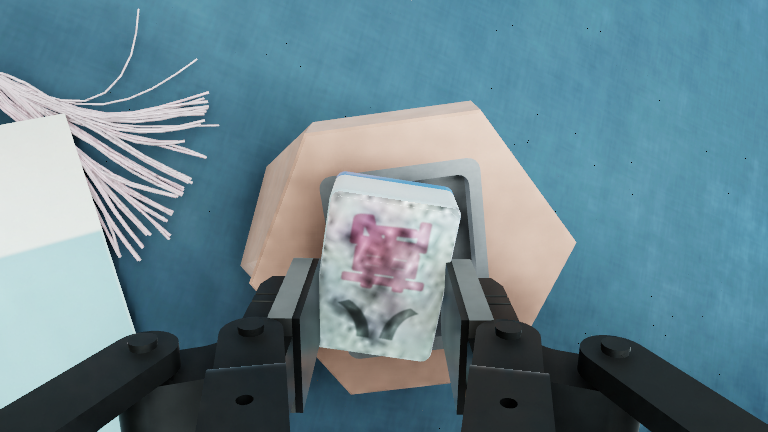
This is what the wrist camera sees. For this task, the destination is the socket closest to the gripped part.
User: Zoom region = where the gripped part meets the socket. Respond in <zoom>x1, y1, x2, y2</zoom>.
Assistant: <zoom>200, 30, 580, 410</zoom>
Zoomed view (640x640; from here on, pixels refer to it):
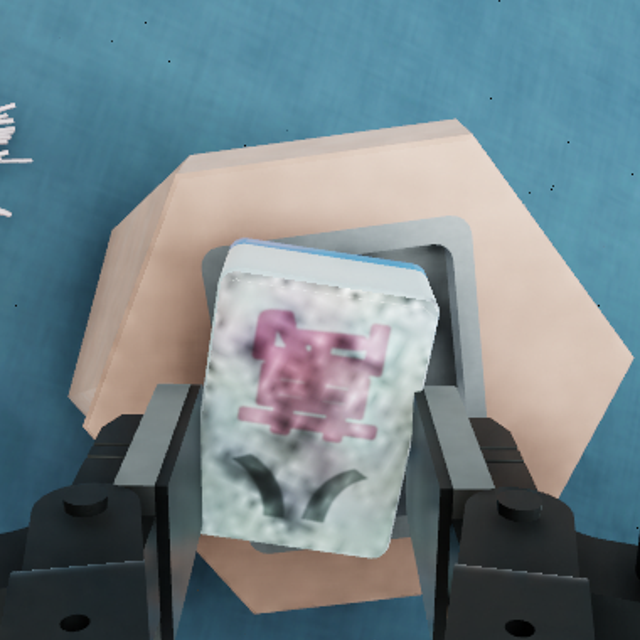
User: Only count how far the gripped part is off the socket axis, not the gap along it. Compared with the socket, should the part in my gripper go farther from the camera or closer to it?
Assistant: It should go farther from the camera.
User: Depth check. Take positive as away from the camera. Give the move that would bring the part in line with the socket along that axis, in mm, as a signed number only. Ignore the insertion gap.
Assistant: +5.0
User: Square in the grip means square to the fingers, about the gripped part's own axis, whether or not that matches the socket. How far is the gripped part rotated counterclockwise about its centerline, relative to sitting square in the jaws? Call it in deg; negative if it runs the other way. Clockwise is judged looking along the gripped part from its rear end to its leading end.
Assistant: -9
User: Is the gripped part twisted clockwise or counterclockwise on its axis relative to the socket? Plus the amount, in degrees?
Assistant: clockwise, 17°
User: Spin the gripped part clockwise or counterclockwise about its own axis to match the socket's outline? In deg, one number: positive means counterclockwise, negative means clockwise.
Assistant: +17
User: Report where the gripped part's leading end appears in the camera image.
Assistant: x=309, y=372
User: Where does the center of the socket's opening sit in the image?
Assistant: x=354, y=393
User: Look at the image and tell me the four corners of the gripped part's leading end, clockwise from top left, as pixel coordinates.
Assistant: x=231, y=233, x=428, y=264, x=380, y=500, x=198, y=473
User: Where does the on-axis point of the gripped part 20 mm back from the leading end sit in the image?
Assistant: x=308, y=419
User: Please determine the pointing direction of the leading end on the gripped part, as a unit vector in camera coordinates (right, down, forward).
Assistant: [0.01, -0.29, 0.96]
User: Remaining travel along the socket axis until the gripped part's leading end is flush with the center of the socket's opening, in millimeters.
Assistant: 2.0 mm
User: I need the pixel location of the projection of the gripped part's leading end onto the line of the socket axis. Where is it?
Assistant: x=355, y=398
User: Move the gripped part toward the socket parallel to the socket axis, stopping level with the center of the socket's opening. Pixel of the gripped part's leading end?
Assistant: x=309, y=368
